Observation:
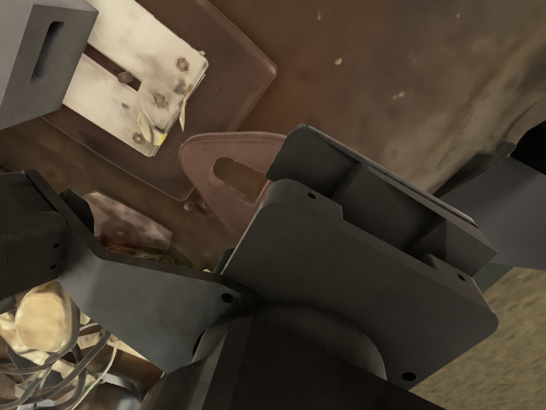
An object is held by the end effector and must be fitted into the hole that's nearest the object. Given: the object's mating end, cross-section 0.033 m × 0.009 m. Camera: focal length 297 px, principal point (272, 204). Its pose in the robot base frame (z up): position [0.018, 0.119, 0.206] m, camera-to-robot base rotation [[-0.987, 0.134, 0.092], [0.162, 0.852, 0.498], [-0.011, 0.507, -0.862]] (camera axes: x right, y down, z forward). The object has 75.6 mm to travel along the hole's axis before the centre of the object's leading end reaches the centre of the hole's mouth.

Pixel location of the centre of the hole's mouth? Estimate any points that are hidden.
(46, 53)

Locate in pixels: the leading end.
(181, 146)

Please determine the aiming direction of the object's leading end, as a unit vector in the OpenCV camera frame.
[-0.87, -0.46, -0.17]

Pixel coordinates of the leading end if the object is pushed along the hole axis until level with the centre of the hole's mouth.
(41, 51)

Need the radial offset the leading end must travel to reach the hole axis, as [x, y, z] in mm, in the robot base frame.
[1.1, 1.0, -4.2]

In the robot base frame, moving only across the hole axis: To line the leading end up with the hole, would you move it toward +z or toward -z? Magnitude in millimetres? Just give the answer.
4 mm -z

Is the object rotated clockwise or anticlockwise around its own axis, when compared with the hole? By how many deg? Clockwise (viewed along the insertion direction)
0°

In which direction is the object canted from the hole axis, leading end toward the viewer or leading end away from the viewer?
away

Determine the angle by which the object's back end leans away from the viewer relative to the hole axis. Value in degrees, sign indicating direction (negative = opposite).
-8

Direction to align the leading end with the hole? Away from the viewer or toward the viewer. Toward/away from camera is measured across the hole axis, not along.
away

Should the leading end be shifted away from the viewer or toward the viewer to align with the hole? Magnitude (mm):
4 mm away

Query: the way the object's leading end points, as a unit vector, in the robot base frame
[0.78, -0.62, -0.07]
